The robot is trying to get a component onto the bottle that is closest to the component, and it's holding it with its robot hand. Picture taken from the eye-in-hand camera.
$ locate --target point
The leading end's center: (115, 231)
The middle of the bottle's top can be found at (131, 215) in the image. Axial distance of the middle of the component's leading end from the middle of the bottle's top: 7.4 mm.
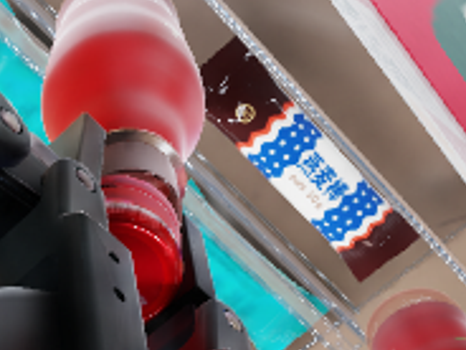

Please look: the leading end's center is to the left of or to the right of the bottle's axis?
Left
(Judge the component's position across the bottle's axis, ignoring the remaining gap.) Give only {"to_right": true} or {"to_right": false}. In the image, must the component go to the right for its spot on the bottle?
{"to_right": true}
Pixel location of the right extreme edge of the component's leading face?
(179, 229)
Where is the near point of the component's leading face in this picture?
(111, 173)
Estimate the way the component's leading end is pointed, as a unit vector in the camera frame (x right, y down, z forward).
[-0.01, -0.39, 0.92]
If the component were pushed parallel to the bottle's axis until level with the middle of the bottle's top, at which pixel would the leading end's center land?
(114, 216)
